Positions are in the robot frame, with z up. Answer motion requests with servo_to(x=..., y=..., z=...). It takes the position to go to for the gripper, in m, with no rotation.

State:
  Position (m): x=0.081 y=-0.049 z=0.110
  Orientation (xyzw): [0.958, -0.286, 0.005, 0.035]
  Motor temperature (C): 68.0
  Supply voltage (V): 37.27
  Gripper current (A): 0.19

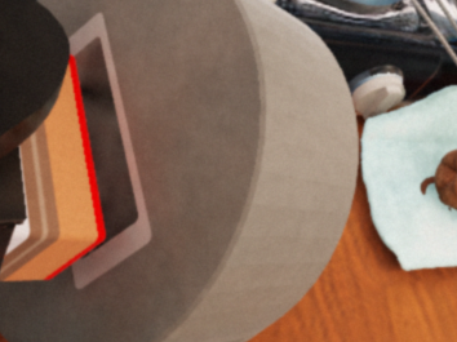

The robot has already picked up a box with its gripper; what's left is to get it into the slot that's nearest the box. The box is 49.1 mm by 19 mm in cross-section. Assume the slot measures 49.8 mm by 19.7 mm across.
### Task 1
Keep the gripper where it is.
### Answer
servo_to(x=0.081, y=-0.049, z=0.110)
